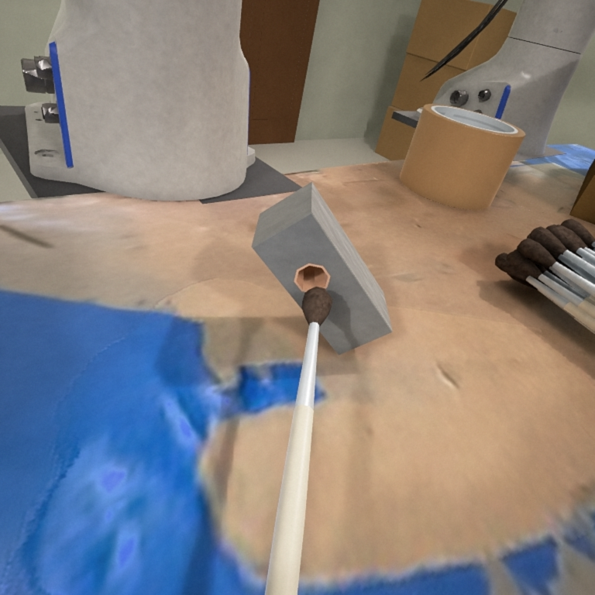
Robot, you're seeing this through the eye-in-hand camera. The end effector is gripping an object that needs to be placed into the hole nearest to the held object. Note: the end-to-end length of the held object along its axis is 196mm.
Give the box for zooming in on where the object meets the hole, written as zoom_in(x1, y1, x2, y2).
zoom_in(230, 210, 380, 360)
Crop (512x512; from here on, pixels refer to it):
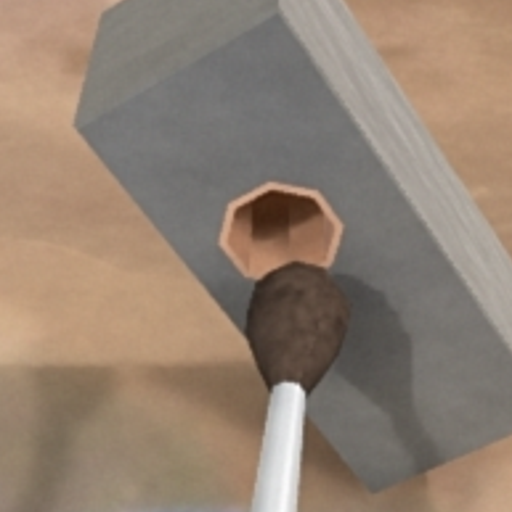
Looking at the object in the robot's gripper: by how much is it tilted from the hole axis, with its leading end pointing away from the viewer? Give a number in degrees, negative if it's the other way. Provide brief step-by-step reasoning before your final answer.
If it were straight, the object would be seen about 36° from end-on
It's seen about 39° from end-on
Its back end leans 39 - 36 = 3° away from the viewer, so its leading end points toward the viewer
=> -3
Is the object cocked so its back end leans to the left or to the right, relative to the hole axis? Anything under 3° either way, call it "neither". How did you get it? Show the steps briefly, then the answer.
Leading end at (302, 282)
30 mm back along its center line: (279, 460)
If it were straight, that would be at (303, 449)
The difference has a component of 23.9 px to the left
At about 9.58 px/mm, that's 23.9 / 9.58 = 2.5 mm
Its back end leans asin(2.5 / 30) = 5° that way, so its leading end points to the right
=> left
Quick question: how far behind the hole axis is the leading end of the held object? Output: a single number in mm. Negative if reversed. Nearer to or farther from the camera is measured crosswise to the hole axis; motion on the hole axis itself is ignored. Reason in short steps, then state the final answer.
Leading end at (302, 282), hole at (280, 235)
Gap along the axis ≈ 7.6 mm
Pushed straight in, it lands at (301, 247)
Its miss has a component of 12.0 px away from the viewer
Scale that way ≈ 6.6 px/mm
Offset = 12.0 / 6.6 = 1.8 mm
=> +1.8
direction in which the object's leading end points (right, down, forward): [0.12, -0.63, 0.76]
